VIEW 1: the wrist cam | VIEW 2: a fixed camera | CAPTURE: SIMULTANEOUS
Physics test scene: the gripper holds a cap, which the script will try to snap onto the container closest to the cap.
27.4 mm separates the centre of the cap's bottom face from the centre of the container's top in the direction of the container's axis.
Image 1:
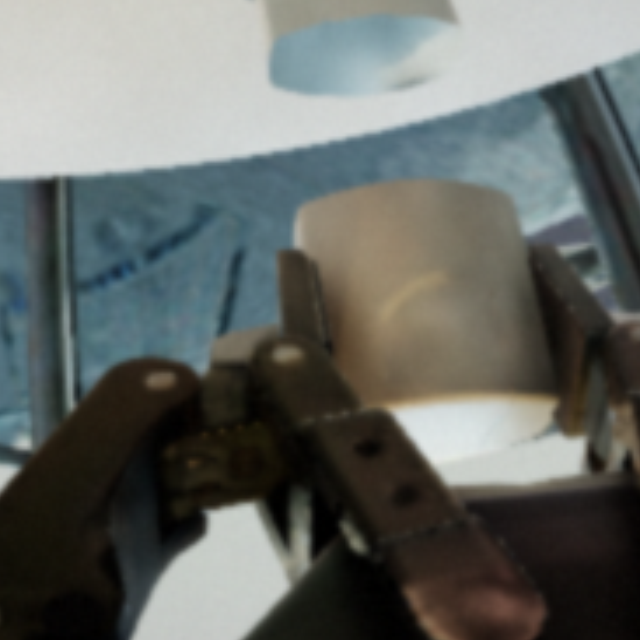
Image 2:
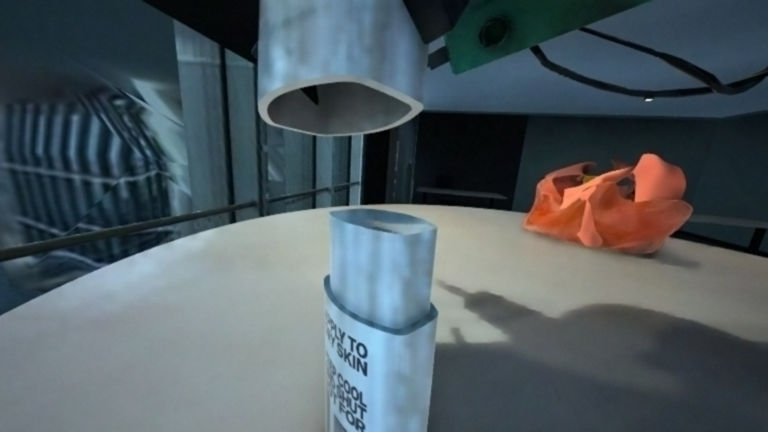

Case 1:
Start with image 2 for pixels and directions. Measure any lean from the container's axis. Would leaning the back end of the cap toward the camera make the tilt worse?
No
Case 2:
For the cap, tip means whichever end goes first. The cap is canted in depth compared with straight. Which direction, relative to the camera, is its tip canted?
Toward the camera
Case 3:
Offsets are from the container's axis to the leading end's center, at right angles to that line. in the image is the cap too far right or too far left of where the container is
too far left
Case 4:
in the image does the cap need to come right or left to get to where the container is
right
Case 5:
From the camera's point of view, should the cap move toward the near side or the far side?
Toward the far side.
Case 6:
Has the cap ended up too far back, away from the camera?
No
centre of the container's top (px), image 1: (366, 58)
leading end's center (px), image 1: (404, 223)
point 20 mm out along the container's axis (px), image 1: (388, 140)
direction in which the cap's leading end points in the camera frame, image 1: [-0.03, -0.79, 0.61]
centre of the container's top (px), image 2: (378, 217)
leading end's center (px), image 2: (332, 118)
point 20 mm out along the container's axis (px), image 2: (380, 154)
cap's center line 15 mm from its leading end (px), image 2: (334, 52)
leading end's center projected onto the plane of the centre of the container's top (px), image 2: (332, 229)
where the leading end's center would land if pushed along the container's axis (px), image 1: (377, 114)
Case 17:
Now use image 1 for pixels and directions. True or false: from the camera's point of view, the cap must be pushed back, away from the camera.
False
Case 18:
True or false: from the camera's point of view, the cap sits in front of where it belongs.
False
